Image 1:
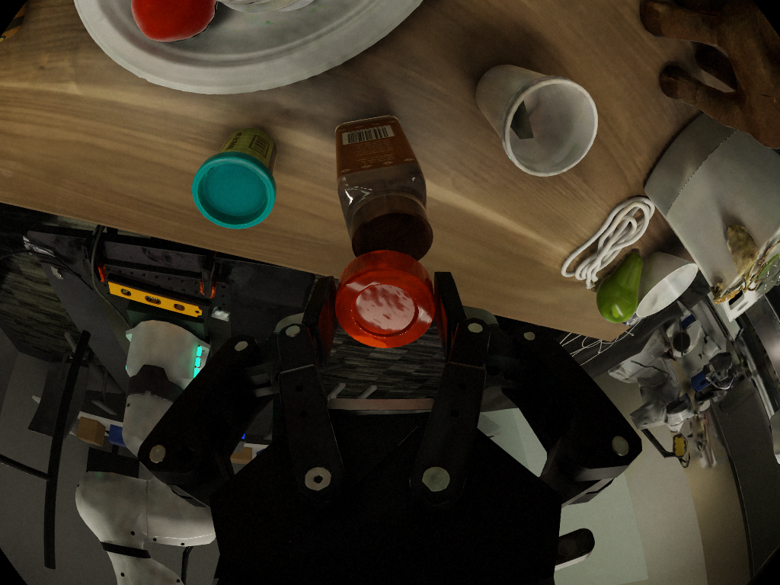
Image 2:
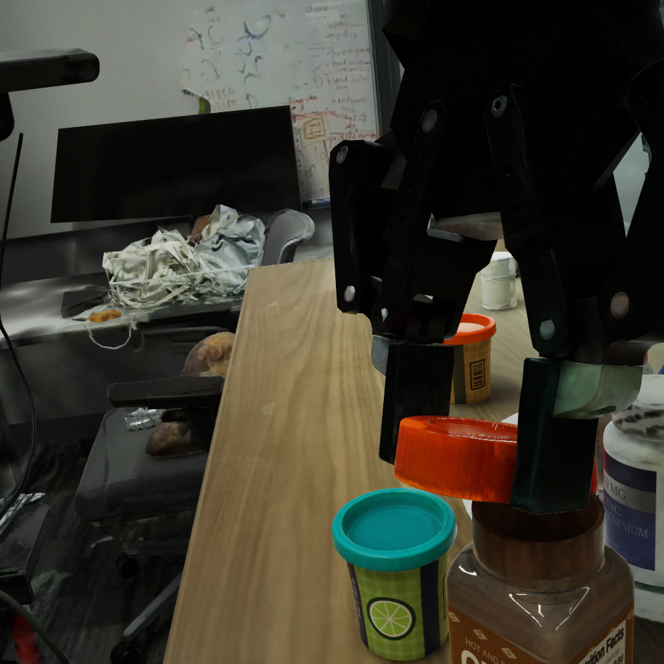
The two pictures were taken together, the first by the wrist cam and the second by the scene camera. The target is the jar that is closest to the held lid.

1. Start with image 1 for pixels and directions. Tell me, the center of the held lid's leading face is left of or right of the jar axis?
left

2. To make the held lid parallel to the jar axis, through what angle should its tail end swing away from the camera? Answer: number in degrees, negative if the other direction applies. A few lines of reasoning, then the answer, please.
If it were straight, the held lid would be seen about 52° from end-on
It's seen about 33° from end-on
Its tail end leans 52 - 33 = 19° towards the camera, so its leading end points away from the camera
Final answer: 19

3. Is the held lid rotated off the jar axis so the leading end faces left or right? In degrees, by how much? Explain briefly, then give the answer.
Leading end at (385, 292)
10 mm back along its center line: (385, 304)
If it were straight, that would be at (388, 310)
The difference has a component of 2.3 px left
At about 2.26 px/mm, that's 2.3 / 2.26 = 1.0 mm
Its tail end leans asin(1.0 / 10) = 6° that way, so its leading end points right
Final answer: right, 6 degrees

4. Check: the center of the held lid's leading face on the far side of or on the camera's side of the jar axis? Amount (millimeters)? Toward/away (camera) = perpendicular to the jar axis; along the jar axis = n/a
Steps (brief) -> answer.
Image 1: leading end at (385, 292), jar at (393, 242)
Image 2: leading end at (472, 482), jar at (536, 506)
Let g be the gap along the axis, d the offset away from image 1's camera, and s the offset to the right in image 1
s ≈ -7.9 mm
In image 1 it looks 21.8 mm out along the axis: 0.69 g + 0.72 d + 0.03 s = 21.8
In image 2 it looks 5.9 mm out along the axis: 0.84 g - 0.44 d - 0.32 s = 5.9
Solving: g = 13.3 mm, d = 17.8 mm
Final answer: far side, 17.8 mm
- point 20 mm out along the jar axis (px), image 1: (400, 275)
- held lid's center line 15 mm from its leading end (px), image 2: (477, 428)
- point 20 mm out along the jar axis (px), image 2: (534, 444)
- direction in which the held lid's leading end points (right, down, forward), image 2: [-0.09, 1.00, 0.02]
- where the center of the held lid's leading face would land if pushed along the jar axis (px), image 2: (475, 523)
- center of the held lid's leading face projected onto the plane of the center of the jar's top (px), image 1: (381, 271)

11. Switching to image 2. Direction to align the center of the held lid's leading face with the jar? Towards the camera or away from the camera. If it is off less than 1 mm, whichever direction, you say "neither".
away

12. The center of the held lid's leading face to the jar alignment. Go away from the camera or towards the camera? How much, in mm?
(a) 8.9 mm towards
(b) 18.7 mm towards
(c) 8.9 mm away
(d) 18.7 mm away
c
